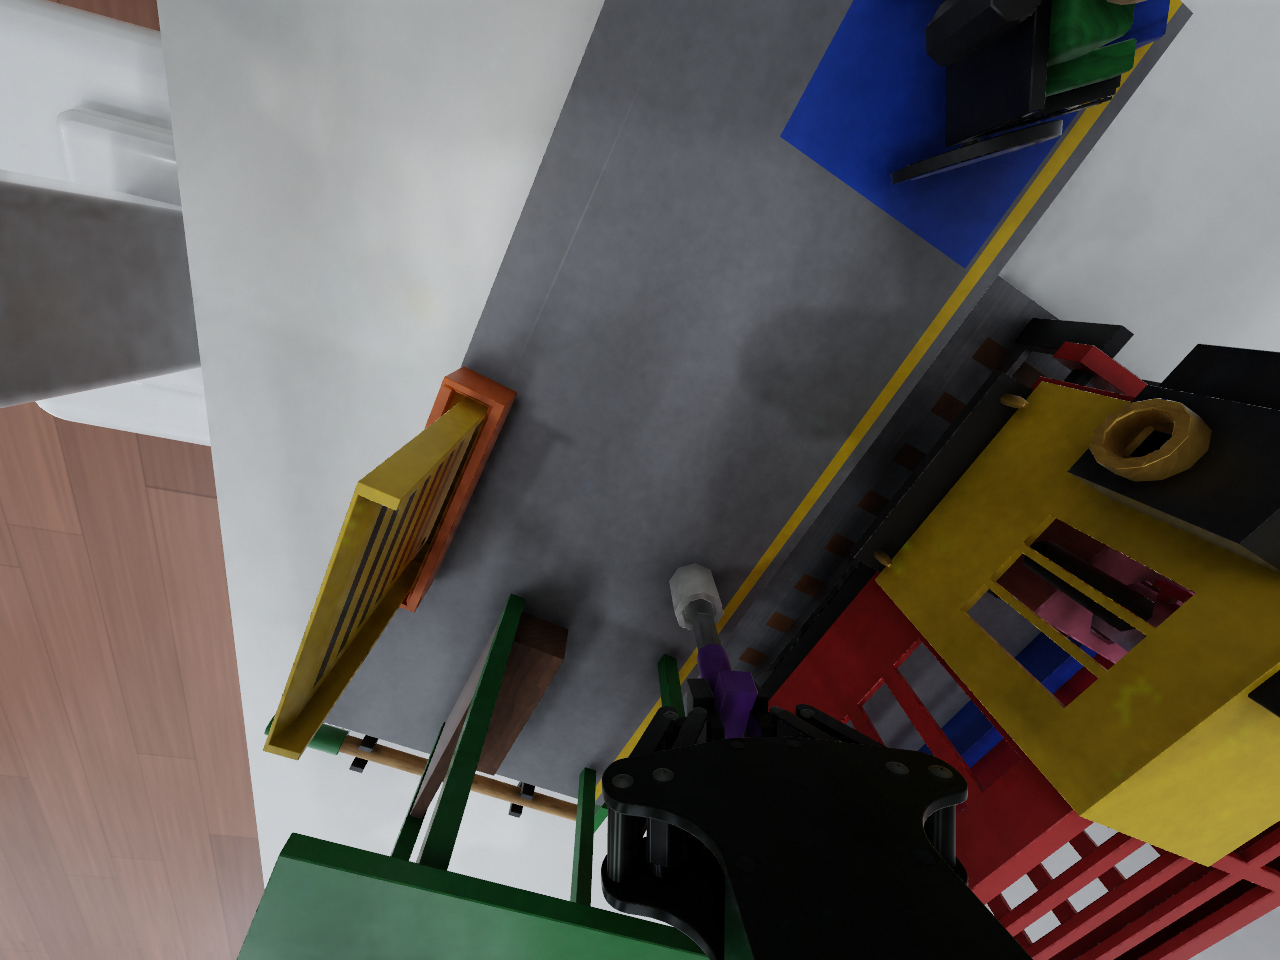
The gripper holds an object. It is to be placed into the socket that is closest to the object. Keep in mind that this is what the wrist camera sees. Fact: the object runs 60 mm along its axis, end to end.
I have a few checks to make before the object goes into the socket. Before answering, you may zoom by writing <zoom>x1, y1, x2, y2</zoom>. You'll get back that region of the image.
<zoom>650, 570, 750, 670</zoom>
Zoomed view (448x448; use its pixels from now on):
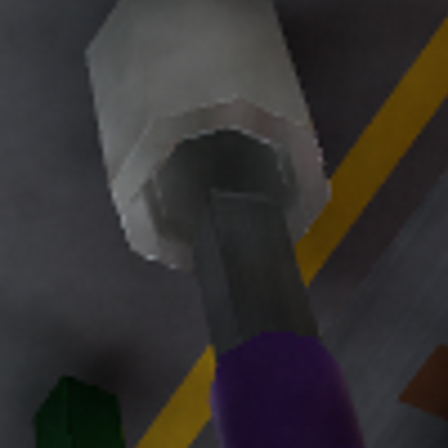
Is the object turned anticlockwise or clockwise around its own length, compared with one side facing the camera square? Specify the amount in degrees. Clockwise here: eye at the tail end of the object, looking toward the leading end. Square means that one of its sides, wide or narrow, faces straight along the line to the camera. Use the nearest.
23 degrees clockwise
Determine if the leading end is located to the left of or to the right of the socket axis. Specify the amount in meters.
0.0005 m right
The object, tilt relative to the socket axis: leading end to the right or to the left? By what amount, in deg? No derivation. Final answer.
0 degrees
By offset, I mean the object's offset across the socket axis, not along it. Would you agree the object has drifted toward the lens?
No
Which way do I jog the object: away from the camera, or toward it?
toward
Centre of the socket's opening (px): x=221, y=191
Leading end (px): x=231, y=213
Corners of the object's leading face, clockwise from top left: x=206, y=183, x=270, y=189, x=256, y=241, x=193, y=236
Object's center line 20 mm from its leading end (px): x=266, y=350
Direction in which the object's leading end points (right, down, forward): [-0.05, -0.39, 0.92]
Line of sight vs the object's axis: 40 degrees
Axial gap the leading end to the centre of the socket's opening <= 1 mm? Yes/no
Yes
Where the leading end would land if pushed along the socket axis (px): x=231, y=210
